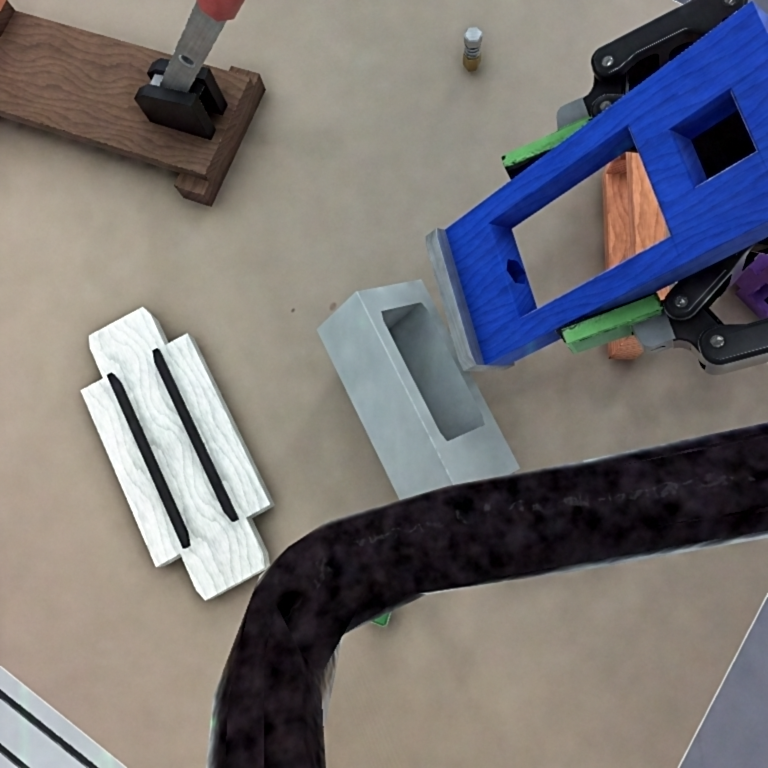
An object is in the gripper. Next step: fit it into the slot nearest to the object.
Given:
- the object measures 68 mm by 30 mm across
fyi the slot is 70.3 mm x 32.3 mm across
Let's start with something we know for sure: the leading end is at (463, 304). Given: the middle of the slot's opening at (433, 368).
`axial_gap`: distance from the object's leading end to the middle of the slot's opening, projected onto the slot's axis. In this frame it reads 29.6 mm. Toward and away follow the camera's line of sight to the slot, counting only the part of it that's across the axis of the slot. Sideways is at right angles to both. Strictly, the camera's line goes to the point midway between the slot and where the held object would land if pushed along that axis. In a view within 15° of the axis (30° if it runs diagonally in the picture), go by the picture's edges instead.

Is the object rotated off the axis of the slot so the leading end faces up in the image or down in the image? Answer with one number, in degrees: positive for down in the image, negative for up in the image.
-5
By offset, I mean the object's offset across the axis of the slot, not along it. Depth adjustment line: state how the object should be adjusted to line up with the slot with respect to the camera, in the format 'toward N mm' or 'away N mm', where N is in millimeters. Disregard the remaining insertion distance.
toward 10.7 mm
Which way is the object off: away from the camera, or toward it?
away
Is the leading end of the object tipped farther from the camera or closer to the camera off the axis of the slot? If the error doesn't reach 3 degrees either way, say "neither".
neither
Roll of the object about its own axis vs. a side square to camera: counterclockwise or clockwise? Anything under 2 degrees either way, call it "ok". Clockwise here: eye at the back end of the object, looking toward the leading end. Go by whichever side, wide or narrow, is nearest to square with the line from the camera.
clockwise
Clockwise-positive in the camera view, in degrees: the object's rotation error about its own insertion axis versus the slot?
13°
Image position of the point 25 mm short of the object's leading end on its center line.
(503, 279)
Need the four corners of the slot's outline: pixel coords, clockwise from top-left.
(378, 311), (423, 301), (486, 423), (445, 442)
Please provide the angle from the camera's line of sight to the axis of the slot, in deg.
48
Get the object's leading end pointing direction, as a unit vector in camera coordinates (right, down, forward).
[-0.62, 0.35, 0.71]
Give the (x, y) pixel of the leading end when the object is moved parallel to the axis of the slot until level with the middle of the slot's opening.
(425, 333)
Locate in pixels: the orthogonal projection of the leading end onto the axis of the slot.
(473, 341)
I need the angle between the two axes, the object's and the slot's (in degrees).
5
